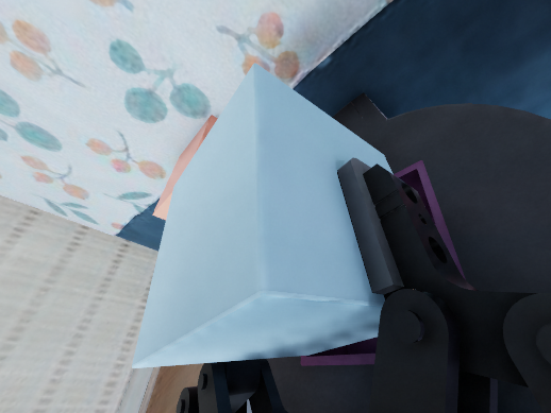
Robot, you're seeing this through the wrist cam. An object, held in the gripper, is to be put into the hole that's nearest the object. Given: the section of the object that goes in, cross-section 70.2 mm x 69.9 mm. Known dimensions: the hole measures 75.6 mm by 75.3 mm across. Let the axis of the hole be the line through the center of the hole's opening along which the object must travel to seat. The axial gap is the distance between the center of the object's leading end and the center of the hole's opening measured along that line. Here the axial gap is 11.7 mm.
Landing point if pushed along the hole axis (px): (362, 260)
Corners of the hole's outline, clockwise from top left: (309, 222), (417, 168), (476, 347), (305, 356)

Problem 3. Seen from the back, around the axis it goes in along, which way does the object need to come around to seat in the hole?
Clockwise

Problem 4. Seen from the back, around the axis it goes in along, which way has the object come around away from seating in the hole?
Counterclockwise
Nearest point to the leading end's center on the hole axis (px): (346, 254)

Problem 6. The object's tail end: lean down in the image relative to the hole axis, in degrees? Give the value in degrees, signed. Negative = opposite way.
7

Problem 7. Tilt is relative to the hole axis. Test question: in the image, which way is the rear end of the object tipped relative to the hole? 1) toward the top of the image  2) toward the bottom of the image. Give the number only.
2
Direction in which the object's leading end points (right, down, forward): [0.76, 0.31, 0.57]
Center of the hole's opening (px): (361, 262)

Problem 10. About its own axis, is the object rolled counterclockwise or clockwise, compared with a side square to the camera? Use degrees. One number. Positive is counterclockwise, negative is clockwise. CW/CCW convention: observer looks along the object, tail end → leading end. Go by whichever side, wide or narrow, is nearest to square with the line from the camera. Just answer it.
36
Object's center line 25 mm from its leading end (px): (307, 241)

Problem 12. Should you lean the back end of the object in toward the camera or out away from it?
away

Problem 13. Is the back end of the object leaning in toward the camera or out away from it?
toward
